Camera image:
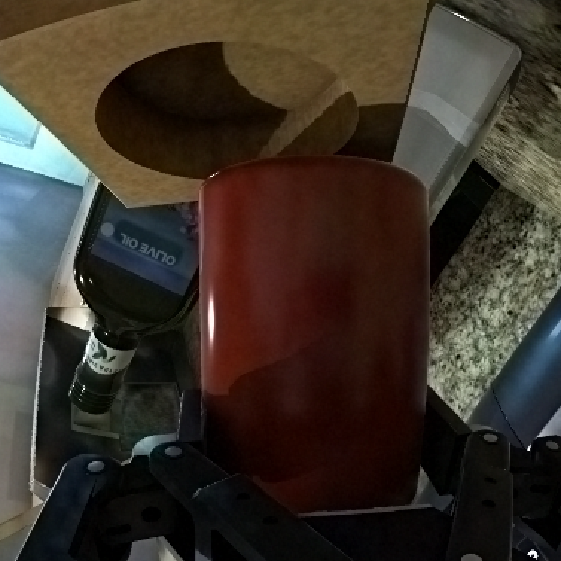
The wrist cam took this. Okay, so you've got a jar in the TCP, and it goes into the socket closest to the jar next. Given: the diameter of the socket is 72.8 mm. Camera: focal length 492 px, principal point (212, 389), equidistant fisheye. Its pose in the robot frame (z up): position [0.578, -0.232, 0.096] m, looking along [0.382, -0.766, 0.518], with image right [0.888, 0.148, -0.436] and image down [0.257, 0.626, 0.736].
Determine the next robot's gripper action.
Tilt the jar's back end 13° toward the viewer, pivoting on its leading end. Move the jar 25 mm to the left and 23 mm toward the viewer. Then push it straight in.
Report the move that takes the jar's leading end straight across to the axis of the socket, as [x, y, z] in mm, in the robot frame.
[-32.1, 10.9, 1.2]
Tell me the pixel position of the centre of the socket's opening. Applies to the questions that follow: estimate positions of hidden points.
(226, 125)
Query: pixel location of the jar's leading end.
(312, 181)
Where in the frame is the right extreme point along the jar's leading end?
(417, 185)
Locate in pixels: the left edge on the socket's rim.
(102, 138)
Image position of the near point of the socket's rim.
(208, 41)
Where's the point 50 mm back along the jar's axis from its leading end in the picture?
(314, 337)
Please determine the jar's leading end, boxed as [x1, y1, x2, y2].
[203, 151, 421, 201]
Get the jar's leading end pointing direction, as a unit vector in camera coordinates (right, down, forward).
[-0.02, -0.98, -0.19]
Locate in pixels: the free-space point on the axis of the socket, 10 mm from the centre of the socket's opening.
(227, 155)
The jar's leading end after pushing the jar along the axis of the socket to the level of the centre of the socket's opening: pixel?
(311, 161)
